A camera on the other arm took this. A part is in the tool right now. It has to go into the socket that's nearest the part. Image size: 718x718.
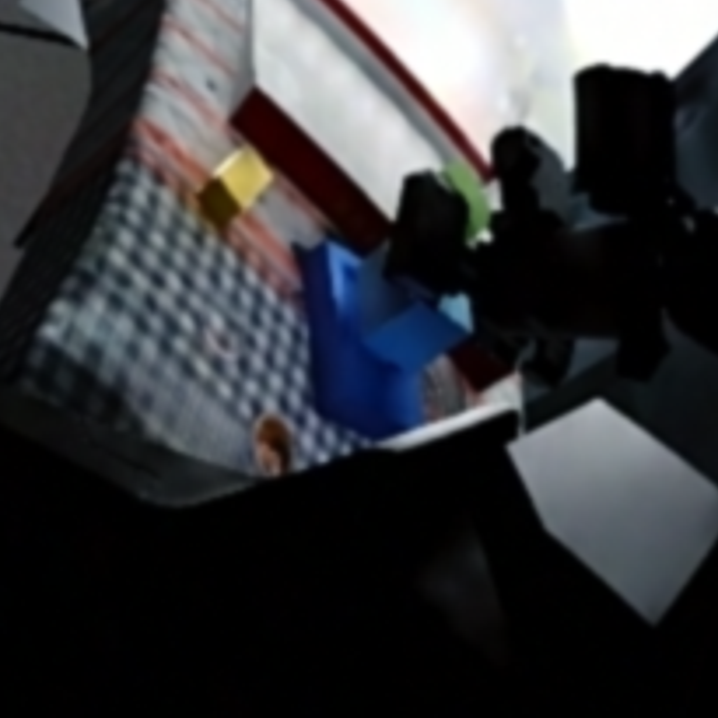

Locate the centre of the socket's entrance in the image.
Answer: (371, 315)

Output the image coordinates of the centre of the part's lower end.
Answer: (384, 320)

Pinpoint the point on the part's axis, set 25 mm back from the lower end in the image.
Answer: (408, 302)

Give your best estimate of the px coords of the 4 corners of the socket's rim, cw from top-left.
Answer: (339, 259), (388, 288), (400, 372), (352, 345)

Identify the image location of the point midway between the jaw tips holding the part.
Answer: (407, 287)

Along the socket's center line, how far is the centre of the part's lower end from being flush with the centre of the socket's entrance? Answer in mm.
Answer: Can't tell exactly at this size: roughly 0 to 63 mm. A closer look would help.

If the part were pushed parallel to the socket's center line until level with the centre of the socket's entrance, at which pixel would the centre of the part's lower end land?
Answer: (376, 325)

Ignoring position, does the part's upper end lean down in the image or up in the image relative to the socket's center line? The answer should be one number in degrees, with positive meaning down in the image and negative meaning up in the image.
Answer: -3

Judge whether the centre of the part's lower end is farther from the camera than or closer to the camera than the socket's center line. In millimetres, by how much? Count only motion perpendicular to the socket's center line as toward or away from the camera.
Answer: Unclear from this view: somewhere between 9.0 mm closer and 14.0 mm farther. I'd look again from closer, or from another side.

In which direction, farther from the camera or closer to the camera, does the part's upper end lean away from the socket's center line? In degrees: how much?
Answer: closer, 2°

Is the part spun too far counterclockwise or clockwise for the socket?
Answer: Clockwise

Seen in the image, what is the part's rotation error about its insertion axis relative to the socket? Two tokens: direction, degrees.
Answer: clockwise 7
